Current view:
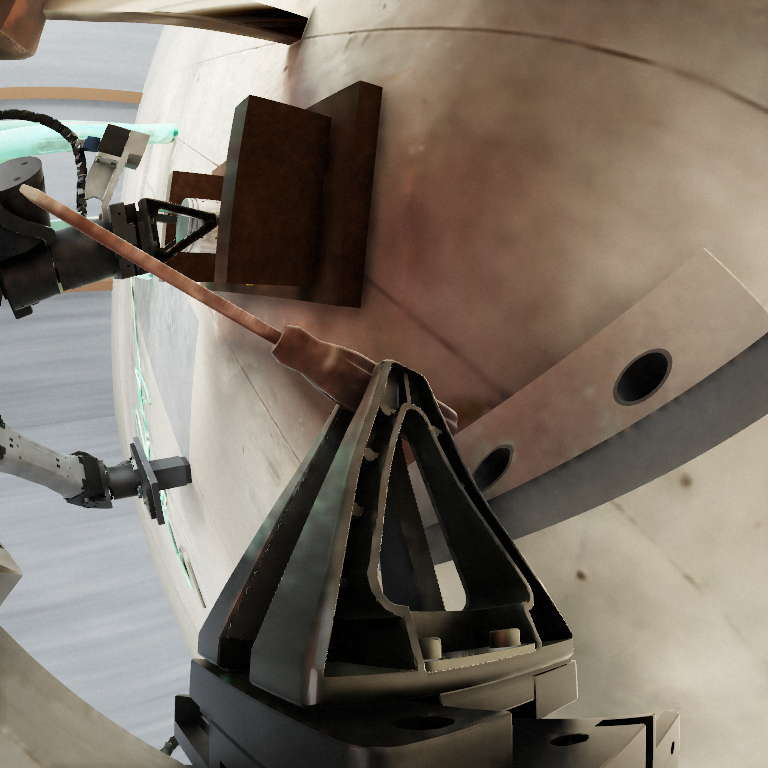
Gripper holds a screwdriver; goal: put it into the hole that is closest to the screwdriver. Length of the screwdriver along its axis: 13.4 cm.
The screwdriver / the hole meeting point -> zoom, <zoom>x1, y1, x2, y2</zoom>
<zoom>330, 250, 600, 520</zoom>
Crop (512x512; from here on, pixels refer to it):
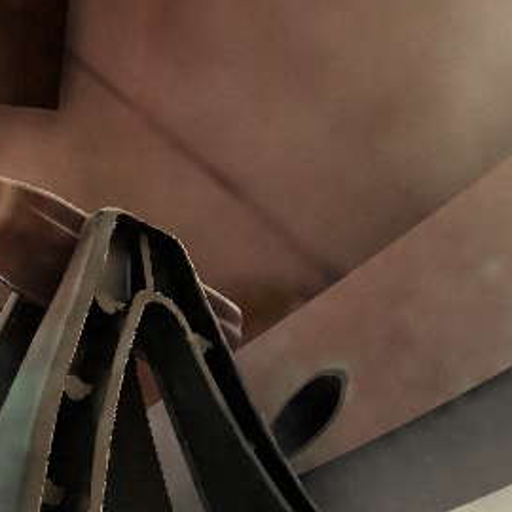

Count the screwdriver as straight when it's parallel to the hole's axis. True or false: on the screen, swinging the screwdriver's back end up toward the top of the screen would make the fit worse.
False

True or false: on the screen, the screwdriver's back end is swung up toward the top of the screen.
False

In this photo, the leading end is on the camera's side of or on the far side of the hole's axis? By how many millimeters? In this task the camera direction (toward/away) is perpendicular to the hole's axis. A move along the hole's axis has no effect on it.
Far side, 6.1 mm

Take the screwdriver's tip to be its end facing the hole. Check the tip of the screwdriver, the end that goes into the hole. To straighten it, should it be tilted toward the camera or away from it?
Toward the camera

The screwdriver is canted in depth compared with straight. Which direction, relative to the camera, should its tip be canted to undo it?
Toward the camera
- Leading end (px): (219, 348)
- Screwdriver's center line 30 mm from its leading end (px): (62, 259)
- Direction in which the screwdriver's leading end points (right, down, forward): [0.78, 0.46, 0.42]
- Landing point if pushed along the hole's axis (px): (288, 407)
